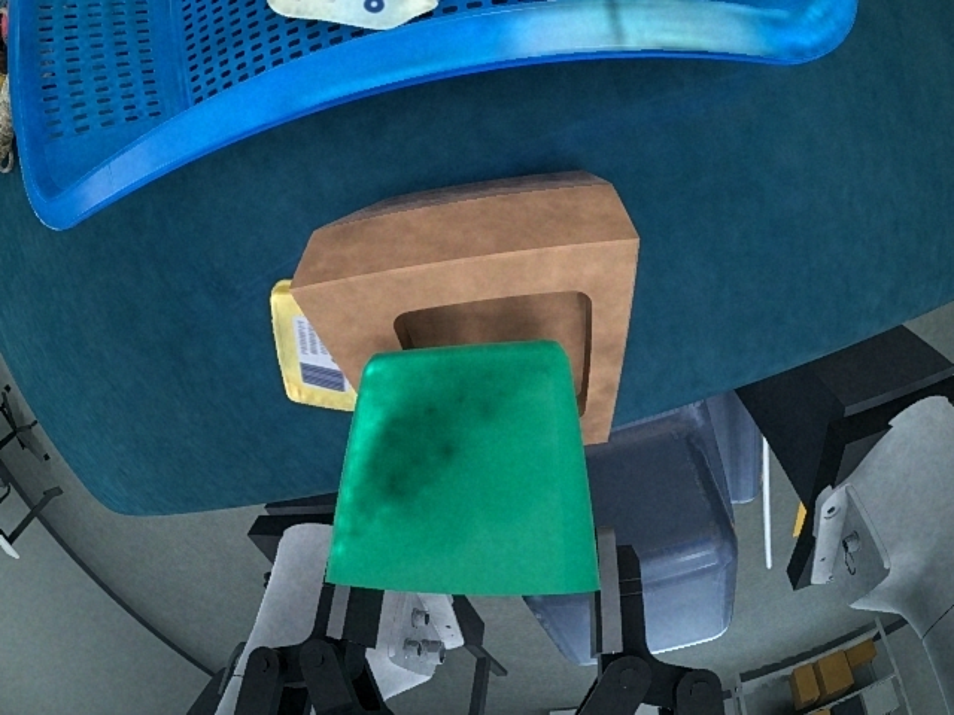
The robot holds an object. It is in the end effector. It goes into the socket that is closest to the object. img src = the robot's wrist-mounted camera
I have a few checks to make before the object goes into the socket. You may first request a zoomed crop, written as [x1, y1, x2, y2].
[240, 250, 670, 680]
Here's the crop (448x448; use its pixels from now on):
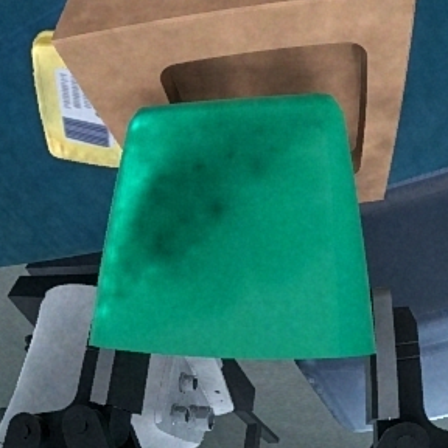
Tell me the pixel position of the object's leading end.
x=251, y=149
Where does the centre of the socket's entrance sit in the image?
x=275, y=131
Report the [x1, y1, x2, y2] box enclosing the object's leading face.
[130, 85, 336, 188]
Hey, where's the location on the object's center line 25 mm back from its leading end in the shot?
x=250, y=222
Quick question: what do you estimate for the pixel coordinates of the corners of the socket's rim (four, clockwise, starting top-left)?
x=151, y=66, x=370, y=38, x=360, y=176, x=212, y=191
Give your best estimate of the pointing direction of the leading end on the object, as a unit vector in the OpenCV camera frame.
[0.01, -0.87, 0.49]
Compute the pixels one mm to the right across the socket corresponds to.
2.9
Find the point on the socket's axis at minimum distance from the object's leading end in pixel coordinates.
x=276, y=148
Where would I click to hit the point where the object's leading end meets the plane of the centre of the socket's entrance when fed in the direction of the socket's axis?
x=250, y=133
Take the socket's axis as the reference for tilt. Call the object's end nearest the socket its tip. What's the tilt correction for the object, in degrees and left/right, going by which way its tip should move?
2° left
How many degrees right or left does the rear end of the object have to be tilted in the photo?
2° right.
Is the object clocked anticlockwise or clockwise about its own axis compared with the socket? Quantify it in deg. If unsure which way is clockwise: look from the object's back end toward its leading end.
0°
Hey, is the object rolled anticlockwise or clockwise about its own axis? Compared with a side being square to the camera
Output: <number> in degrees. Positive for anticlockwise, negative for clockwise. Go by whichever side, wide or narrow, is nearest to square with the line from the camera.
+10
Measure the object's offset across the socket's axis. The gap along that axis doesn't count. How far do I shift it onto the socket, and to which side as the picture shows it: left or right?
8.3 mm to the right
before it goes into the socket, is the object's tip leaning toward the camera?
yes
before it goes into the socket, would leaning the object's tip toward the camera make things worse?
yes
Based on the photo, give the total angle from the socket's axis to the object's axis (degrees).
9
